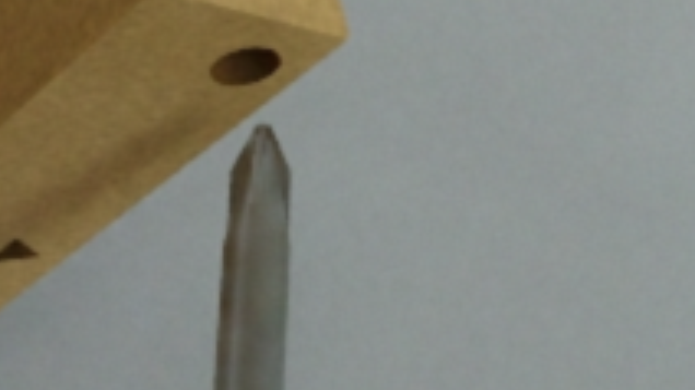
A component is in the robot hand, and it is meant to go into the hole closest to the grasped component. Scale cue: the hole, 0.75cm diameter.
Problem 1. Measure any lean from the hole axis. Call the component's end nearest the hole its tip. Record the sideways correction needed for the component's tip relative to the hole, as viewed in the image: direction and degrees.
Left, 15°

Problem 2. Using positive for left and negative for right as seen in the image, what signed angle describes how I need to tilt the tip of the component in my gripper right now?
15°

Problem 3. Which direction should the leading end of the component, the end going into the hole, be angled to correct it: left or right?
left

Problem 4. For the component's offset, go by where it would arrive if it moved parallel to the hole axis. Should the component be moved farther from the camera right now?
No

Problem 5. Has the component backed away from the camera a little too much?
Yes

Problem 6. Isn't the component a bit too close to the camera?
No
